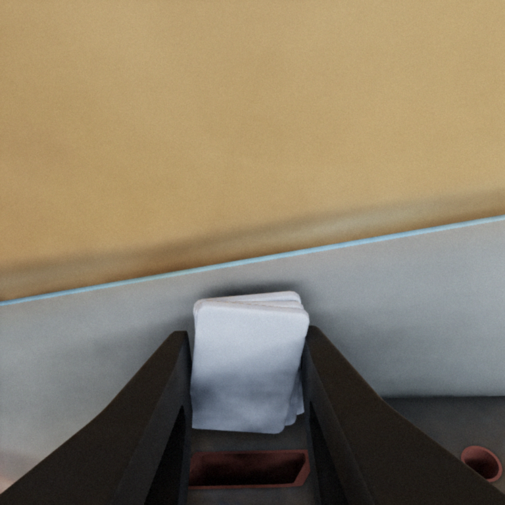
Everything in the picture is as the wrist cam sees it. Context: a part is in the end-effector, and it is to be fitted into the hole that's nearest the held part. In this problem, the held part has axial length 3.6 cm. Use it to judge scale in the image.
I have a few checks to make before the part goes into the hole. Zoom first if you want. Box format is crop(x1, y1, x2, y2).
crop(120, 215, 410, 505)
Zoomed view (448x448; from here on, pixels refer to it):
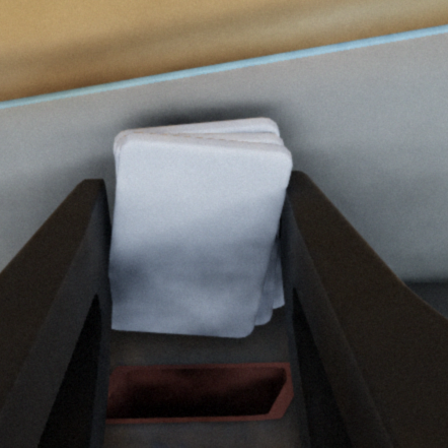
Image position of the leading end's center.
(198, 324)
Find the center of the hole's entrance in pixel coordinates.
(196, 392)
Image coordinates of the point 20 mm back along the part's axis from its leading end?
(199, 221)
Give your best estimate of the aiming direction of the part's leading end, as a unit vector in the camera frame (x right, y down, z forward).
[-0.01, 0.85, 0.52]
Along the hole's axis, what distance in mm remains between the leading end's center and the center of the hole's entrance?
8 mm
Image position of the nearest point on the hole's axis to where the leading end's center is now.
(196, 361)
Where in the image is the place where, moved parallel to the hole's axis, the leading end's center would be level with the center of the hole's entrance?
(198, 355)
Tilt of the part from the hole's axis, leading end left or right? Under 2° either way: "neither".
neither
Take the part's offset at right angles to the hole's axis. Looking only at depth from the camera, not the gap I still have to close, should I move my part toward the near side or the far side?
Toward the near side.
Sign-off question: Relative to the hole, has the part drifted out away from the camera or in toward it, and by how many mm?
Out away from the camera, 6 mm
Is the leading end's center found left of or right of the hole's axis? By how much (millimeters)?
0 mm
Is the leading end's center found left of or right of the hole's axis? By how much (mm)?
0 mm
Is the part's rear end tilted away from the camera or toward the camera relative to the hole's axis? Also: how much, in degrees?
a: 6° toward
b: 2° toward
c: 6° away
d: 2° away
c
